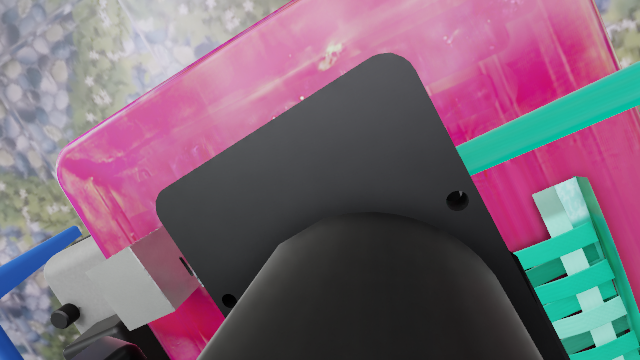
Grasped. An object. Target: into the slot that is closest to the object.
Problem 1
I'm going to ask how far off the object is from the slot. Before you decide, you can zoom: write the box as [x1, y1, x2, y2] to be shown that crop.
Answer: [140, 230, 240, 330]
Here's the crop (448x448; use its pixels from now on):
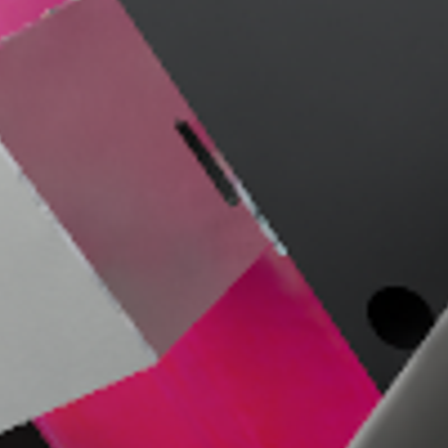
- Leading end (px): (253, 215)
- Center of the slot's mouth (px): (206, 162)
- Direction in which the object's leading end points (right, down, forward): [-0.81, 0.41, 0.42]
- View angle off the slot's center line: 43°
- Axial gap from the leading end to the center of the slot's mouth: 7.0 mm
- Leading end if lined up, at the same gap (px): (235, 147)
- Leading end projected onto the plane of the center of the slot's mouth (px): (223, 229)
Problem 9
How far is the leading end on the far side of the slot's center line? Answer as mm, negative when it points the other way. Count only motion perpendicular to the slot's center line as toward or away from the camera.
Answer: -2.3
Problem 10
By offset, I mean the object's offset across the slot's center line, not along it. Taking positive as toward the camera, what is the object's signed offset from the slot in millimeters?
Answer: +2.3 mm
